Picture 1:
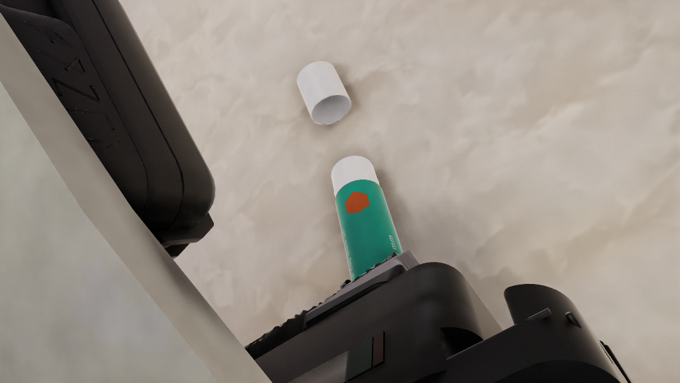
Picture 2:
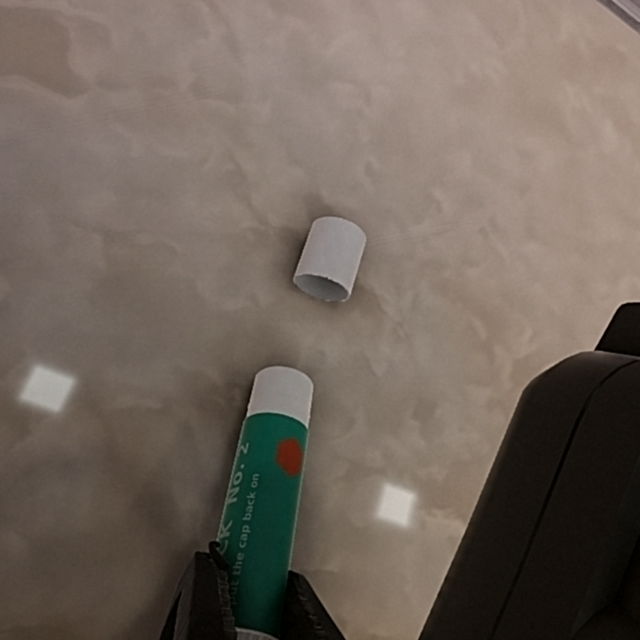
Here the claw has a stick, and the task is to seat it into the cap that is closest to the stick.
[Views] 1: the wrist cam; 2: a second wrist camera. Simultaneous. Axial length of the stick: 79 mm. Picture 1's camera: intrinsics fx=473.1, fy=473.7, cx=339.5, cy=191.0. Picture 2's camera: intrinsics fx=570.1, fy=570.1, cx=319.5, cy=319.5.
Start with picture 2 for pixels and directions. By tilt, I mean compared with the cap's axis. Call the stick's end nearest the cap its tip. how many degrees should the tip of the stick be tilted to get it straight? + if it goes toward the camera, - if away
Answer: +20°

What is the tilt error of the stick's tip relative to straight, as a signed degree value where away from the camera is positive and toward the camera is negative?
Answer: +20°

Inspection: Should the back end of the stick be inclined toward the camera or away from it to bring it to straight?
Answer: The back end should be inclined 20° away from the camera.

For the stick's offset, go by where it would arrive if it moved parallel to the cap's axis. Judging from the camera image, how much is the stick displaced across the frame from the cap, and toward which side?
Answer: 2 mm toward the left

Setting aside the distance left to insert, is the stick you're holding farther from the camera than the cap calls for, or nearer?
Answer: Nearer

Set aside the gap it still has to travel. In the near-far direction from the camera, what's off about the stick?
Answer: It's too near the camera.

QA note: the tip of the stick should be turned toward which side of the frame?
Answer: Right

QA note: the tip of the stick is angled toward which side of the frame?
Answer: Left
